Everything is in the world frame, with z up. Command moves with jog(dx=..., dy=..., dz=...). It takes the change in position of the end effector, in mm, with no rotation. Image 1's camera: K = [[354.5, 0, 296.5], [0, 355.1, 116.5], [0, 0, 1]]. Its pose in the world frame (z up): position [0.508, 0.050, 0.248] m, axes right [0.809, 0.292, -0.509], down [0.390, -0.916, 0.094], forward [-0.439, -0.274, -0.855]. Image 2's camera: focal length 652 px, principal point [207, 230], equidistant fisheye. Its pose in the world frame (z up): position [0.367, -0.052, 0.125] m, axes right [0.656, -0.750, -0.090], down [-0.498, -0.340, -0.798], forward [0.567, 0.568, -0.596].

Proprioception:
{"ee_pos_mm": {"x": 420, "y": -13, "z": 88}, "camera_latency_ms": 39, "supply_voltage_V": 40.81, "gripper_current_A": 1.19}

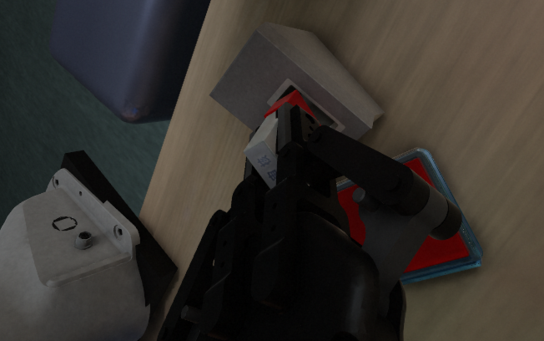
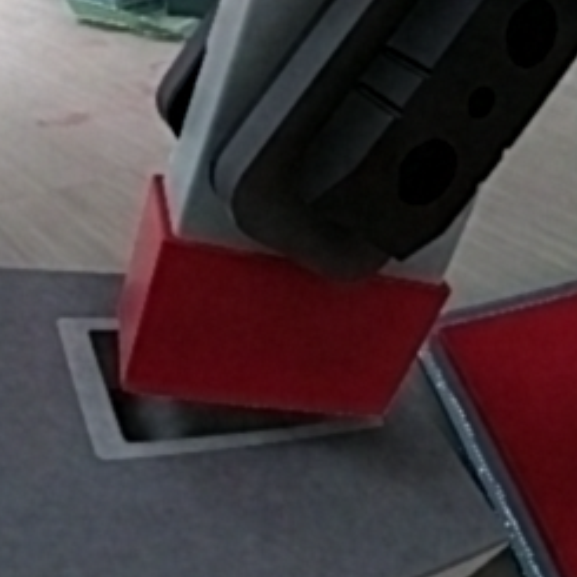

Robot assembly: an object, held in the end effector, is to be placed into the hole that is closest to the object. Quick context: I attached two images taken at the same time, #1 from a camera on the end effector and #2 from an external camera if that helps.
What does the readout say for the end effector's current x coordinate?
420
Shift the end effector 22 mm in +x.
jog(dx=22, dy=0, dz=0)
